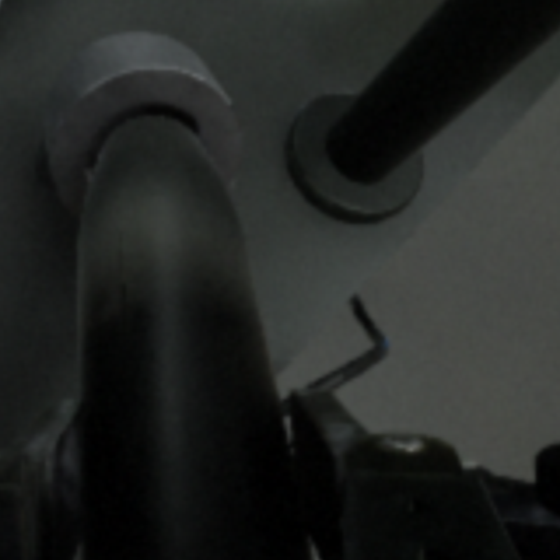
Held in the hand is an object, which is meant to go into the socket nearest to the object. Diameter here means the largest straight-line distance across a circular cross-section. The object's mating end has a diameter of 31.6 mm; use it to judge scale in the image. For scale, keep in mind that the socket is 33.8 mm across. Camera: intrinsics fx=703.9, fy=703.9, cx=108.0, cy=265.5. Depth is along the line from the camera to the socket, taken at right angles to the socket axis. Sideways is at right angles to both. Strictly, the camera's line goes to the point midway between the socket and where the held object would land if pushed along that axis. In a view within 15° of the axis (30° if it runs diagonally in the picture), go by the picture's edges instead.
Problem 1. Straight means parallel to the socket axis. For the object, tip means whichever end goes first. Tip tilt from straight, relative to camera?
13° toward the camera.

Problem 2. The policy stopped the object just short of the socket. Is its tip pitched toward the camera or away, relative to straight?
Its tip is pitched toward the camera.

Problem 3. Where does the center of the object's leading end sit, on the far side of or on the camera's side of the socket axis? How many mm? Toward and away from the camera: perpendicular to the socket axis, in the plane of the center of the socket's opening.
Camera's side, 5.7 mm

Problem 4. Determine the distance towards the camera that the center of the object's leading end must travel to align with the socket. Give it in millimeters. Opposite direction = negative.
-5.7

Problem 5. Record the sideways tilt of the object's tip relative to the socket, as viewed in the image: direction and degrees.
Right, 10°
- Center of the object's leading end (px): (149, 150)
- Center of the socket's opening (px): (147, 161)
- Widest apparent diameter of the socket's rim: 126 px
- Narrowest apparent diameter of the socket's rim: 109 px
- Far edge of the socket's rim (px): (166, 210)
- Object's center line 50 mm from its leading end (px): (167, 308)
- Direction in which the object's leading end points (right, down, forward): [-0.04, -0.79, 0.61]
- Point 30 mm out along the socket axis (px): (169, 221)
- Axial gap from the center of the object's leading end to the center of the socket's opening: 4.7 mm
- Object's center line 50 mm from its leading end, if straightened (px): (193, 262)
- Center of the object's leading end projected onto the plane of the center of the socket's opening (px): (146, 142)
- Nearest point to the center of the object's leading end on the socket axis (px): (150, 170)
